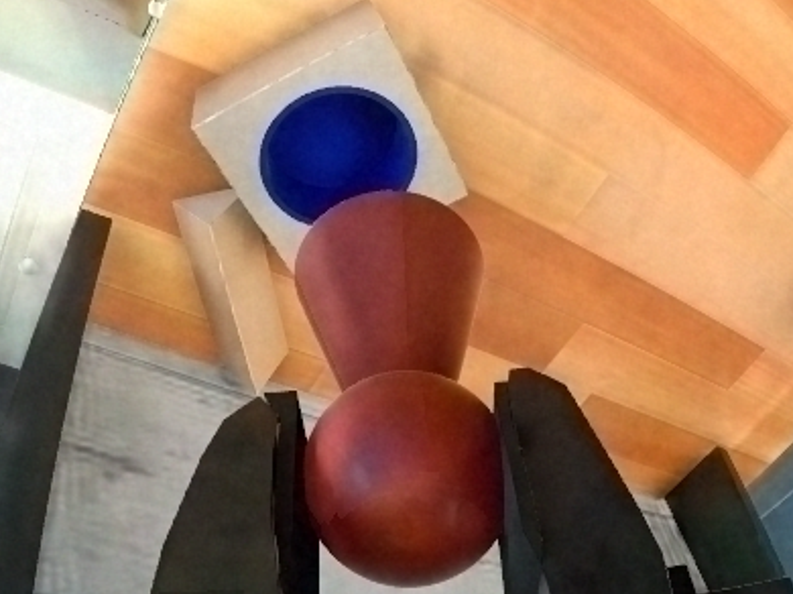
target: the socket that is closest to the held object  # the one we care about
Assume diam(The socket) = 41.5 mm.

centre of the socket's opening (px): (339, 160)
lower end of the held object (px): (389, 272)
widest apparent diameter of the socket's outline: 145 px
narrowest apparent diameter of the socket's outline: 128 px
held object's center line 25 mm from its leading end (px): (395, 348)
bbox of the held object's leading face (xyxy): [294, 188, 482, 346]
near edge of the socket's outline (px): (320, 96)
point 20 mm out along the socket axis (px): (347, 193)
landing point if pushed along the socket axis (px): (347, 136)
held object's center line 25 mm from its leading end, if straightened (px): (412, 350)
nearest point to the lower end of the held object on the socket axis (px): (376, 302)
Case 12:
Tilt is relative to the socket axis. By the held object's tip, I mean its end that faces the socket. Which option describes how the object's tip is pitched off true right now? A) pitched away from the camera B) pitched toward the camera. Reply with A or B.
A
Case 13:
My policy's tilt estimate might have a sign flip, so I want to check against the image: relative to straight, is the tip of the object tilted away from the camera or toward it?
The tip is tilted away from the camera.
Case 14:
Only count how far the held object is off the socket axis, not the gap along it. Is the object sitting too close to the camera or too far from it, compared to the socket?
Too close
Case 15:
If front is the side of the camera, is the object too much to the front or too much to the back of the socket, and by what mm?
Too much to the front, 6.5 mm.
